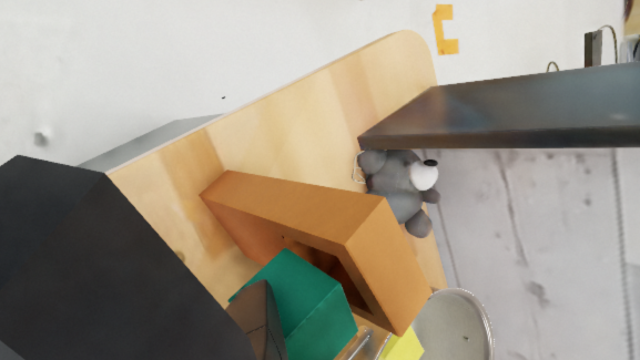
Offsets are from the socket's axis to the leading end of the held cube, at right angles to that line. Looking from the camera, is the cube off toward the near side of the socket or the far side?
Far side
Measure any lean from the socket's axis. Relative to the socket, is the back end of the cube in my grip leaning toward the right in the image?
No
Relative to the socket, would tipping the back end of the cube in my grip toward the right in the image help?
Yes
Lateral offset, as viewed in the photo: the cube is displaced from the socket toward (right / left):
Right
